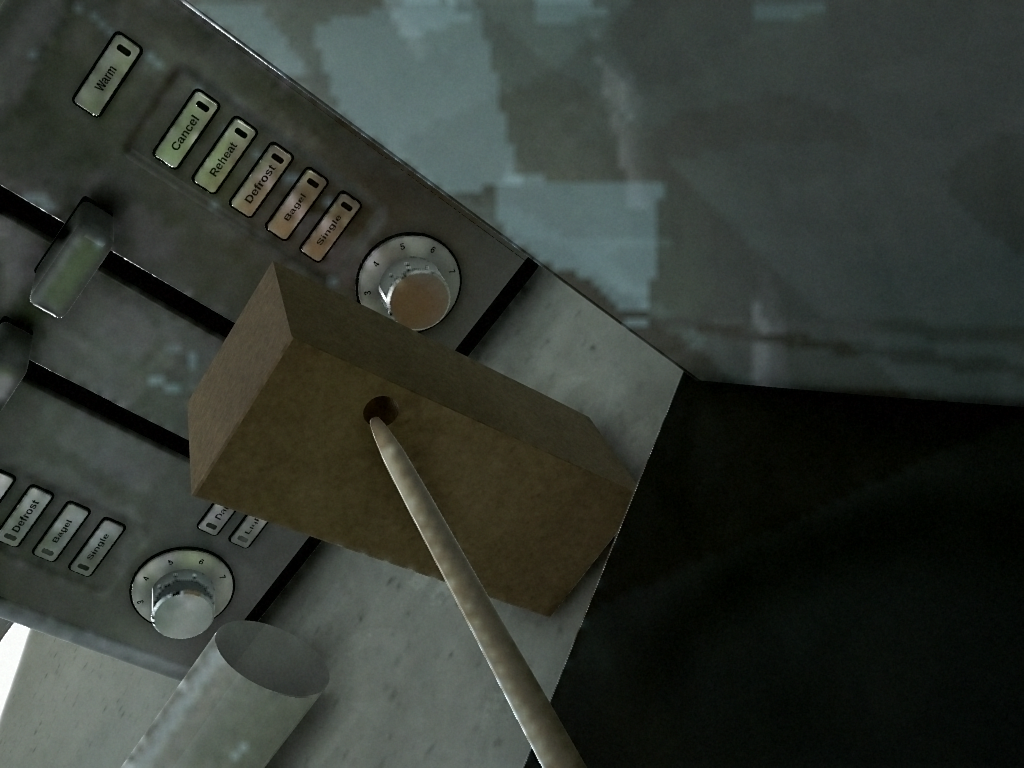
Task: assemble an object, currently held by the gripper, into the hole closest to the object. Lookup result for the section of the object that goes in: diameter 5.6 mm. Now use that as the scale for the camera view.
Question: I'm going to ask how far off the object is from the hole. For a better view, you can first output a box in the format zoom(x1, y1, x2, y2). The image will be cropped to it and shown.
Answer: zoom(340, 380, 450, 490)
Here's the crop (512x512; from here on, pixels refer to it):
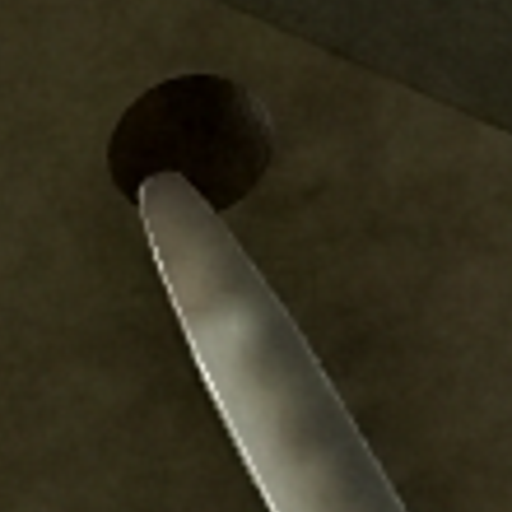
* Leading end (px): [158, 184]
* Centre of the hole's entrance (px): [191, 147]
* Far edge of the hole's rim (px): [215, 214]
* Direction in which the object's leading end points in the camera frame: [-0.41, -0.53, 0.74]
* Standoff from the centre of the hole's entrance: 1 mm
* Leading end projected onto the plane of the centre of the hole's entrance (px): [154, 172]
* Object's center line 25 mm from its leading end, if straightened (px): [256, 463]
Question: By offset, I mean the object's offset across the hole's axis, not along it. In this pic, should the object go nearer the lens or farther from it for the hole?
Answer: Nearer
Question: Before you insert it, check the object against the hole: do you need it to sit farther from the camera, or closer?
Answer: Closer
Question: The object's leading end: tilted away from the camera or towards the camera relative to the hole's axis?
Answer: Towards
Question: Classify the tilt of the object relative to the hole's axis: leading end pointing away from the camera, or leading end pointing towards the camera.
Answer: Towards
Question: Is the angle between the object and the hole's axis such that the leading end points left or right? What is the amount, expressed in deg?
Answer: Left, 6°
